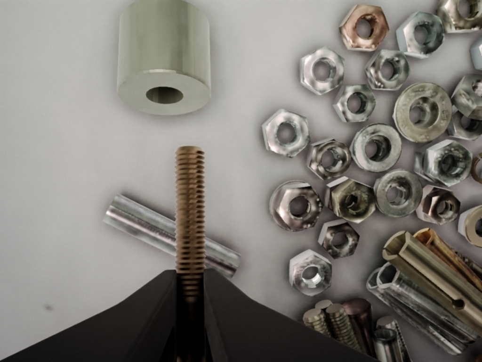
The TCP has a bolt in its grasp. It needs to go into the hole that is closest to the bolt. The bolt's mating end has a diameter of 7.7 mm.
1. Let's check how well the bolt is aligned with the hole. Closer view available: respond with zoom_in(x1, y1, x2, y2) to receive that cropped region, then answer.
zoom_in(60, 70, 290, 300)
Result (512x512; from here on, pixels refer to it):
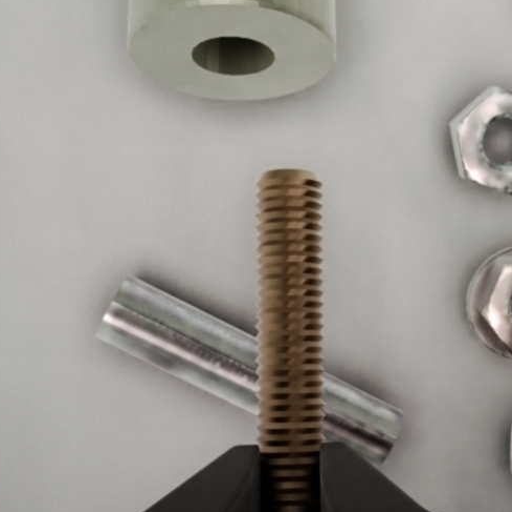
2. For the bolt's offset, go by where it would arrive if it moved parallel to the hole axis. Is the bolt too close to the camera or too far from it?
Too close
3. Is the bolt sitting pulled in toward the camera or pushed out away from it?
Pulled in toward the camera, 3.4 mm.
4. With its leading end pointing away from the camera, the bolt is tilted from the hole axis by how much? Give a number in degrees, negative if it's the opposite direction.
-8
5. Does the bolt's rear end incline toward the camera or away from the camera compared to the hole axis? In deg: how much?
away, 8°
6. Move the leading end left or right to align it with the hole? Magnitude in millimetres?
left, 6.5 mm
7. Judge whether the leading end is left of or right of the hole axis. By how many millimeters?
right, 6.5 mm
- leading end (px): [288, 174]
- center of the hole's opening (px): [233, 56]
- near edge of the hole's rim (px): [232, 36]
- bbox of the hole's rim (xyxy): [191, 36, 275, 75]
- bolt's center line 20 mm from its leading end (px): [290, 349]
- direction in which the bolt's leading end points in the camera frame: [-0.03, -0.99, 0.15]
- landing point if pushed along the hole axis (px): [287, 44]
